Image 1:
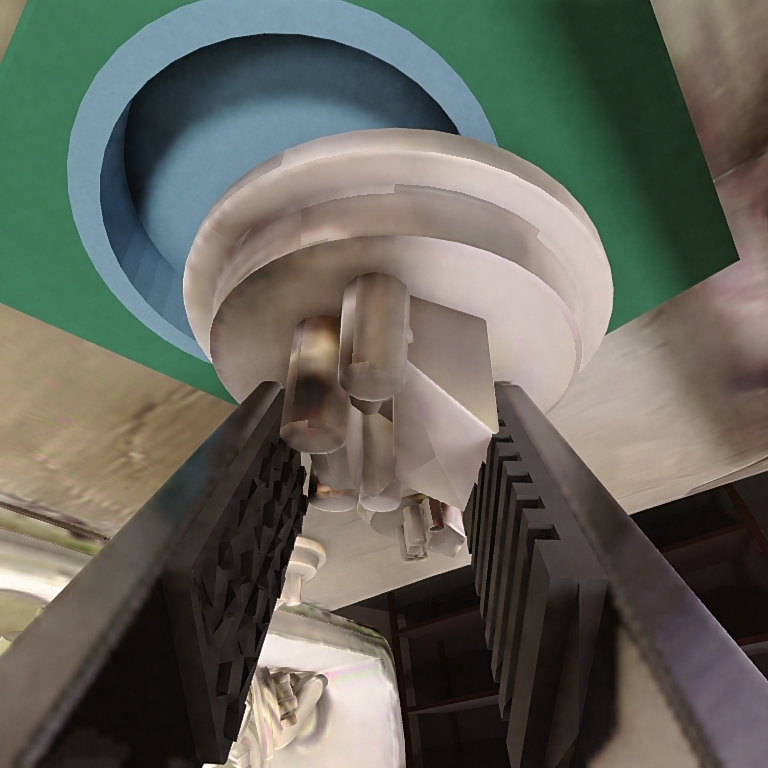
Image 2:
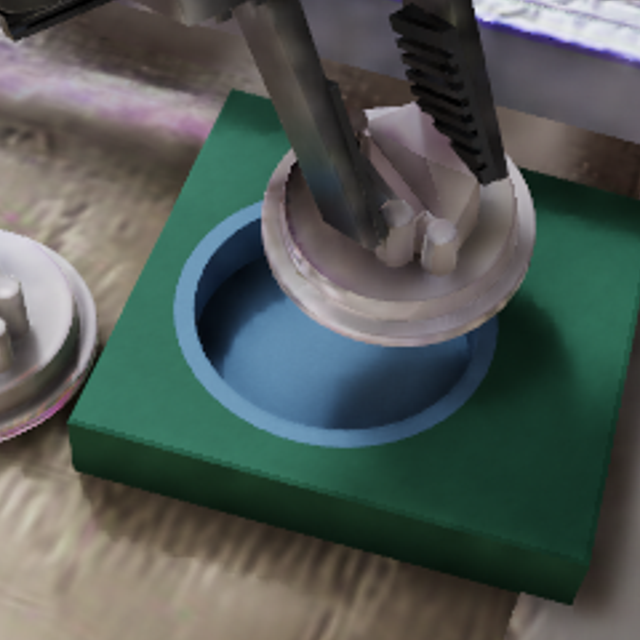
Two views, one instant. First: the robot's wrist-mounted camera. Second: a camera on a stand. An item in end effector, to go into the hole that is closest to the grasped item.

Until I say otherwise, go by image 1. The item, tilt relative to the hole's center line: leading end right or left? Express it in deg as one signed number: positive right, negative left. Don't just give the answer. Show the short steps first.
Leading end at [395, 323]
20 mm back along its center line: [391, 425]
If it were straight, that would be at [411, 418]
The difference has a component of 19.8 px left
At about 6.78 px/mm, that's 19.8 / 6.78 = 2.9 mm
Its tail end leans asin(2.9 / 20) = 8° that way, so its leading end points right
Answer: 8

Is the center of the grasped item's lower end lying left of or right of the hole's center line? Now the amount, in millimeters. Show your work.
Leading end at [395, 323], hole at [304, 251]
Gap along the axis ≈ 23.4 mm
Pushed straight in, it lands at [381, 244]
Its miss has a component of 77.0 px right
Scale that way ≈ 4.93 px/mm
Offset = 77.0 / 4.93 = 15.6 mm
Answer: Right, 15.6 mm

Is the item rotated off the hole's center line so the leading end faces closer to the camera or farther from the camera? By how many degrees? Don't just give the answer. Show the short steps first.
Leading end at [395, 323]
20 mm back along its center line: [391, 425]
If it were straight, that would be at [411, 418]
The difference has a component of 6.7 px farther from the camera
At about 3.86 px/mm, that's 6.7 / 3.86 = 1.7 mm
Its tail end leans asin(1.7 / 20) = 5° that way, so its leading end points closer to the camera
Answer: Closer, 5 degrees

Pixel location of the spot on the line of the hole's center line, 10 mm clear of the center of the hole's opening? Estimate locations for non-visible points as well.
[304, 282]

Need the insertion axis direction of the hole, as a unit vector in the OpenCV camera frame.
[-0.11, -0.77, 0.63]

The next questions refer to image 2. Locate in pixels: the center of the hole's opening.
[338, 310]

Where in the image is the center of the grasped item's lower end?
[399, 227]

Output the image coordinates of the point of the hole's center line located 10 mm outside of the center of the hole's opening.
[342, 285]

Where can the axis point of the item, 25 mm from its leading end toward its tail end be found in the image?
[403, 170]

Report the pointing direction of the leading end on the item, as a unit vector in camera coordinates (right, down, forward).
[-0.09, 0.48, 0.87]

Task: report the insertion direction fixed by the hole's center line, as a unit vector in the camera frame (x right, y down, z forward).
[-0.16, 0.60, 0.78]

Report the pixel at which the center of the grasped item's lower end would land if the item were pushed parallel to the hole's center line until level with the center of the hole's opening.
[388, 286]

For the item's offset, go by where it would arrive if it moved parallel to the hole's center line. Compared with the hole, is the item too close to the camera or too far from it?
Too far

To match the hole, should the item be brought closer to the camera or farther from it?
Closer
